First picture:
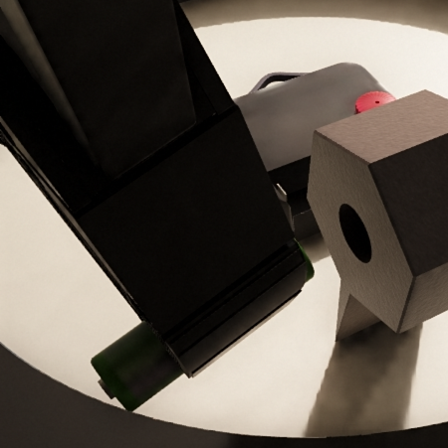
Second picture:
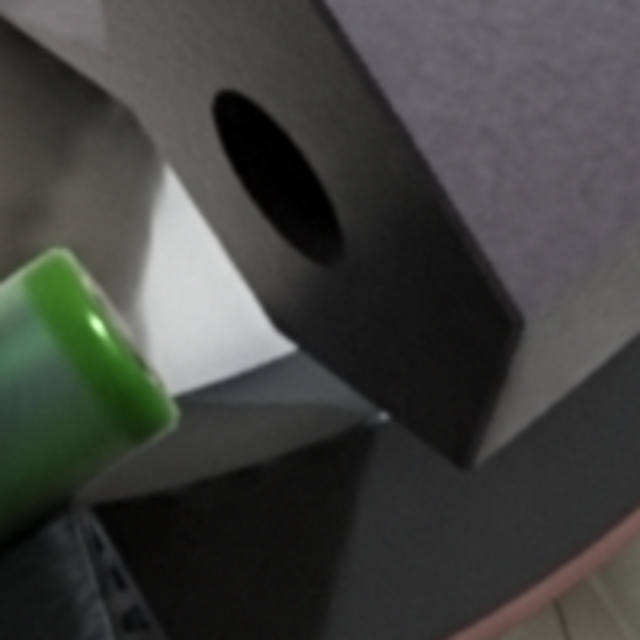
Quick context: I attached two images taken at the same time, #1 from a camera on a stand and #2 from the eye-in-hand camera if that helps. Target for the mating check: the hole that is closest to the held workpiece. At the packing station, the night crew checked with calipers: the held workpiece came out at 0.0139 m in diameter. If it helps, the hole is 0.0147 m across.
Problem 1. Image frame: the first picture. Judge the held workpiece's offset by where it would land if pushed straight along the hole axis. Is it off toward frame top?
Yes
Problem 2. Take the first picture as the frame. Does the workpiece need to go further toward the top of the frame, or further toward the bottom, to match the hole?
Further toward the bottom
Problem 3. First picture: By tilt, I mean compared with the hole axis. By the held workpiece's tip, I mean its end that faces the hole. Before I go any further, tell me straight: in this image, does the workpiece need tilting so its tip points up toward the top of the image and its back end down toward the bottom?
No
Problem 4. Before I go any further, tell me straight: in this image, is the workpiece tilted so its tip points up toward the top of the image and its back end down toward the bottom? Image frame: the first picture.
Yes
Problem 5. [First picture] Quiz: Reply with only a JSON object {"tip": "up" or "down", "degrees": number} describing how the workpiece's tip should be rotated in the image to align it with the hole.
{"tip": "down", "degrees": 13}
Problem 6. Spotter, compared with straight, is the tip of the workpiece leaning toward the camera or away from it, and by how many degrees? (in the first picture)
Toward the camera, 6°
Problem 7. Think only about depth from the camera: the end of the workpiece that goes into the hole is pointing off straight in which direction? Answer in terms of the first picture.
Toward the camera
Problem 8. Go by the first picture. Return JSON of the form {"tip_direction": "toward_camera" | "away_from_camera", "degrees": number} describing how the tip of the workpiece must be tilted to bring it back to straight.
{"tip_direction": "away_from_camera", "degrees": 6}
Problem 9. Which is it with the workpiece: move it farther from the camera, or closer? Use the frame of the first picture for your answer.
Move it farther from the camera, 4 mm.
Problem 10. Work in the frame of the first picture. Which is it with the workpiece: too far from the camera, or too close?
Too close to the camera, 4 mm.
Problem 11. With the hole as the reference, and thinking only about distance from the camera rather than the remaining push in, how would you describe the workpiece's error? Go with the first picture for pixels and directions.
Closer to the camera than the target
